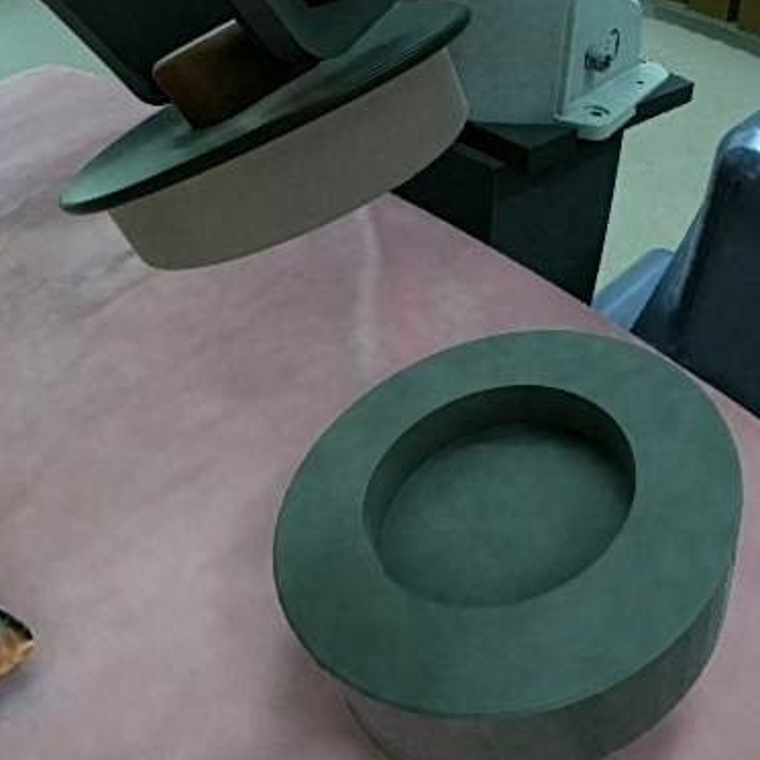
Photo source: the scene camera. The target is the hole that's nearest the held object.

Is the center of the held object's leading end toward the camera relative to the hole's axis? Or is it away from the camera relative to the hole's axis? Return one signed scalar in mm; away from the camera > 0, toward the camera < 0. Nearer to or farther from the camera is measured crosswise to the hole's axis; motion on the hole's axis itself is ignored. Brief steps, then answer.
Leading end at (297, 169), hole at (494, 482)
Gap along the axis ≈ 79.6 mm
Pushed straight in, it lands at (457, 523)
Its miss has a component of 25.2 px toward the camera
Scale that way ≈ 3.56 px/mm
Offset = 25.2 / 3.56 = 7.1 mm
=> -7.1
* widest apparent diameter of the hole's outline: 281 px
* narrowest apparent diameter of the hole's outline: 212 px
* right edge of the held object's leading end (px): (461, 100)
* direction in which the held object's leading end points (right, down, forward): [0.46, 0.68, 0.57]
